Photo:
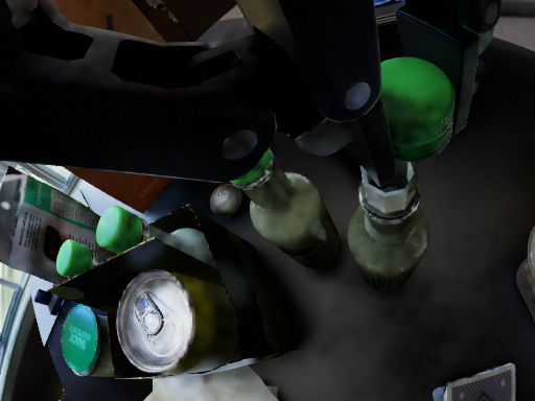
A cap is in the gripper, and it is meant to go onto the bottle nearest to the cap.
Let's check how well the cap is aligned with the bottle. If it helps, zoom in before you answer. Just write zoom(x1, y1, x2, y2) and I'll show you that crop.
zoom(310, 30, 480, 200)
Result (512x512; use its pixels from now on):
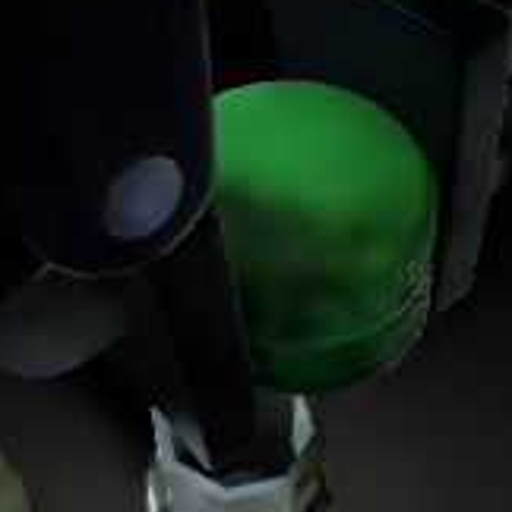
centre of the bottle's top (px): [237, 420]
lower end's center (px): [300, 290]
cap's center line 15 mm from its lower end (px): [291, 186]
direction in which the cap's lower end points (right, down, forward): [0.47, 0.36, 0.81]
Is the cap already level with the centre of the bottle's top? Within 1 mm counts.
no
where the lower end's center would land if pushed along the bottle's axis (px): [295, 385]
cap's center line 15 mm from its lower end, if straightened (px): [301, 176]
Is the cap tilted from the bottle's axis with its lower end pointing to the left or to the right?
right
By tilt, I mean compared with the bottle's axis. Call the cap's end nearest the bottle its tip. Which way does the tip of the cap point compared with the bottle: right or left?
Right
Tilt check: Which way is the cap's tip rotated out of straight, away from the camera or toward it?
The tip is rotated 4° away from the camera.
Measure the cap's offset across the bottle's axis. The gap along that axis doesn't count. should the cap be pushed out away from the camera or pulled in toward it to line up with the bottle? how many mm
pulled in toward the camera, 5 mm
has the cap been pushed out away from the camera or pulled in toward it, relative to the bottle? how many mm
pushed out away from the camera, 5 mm
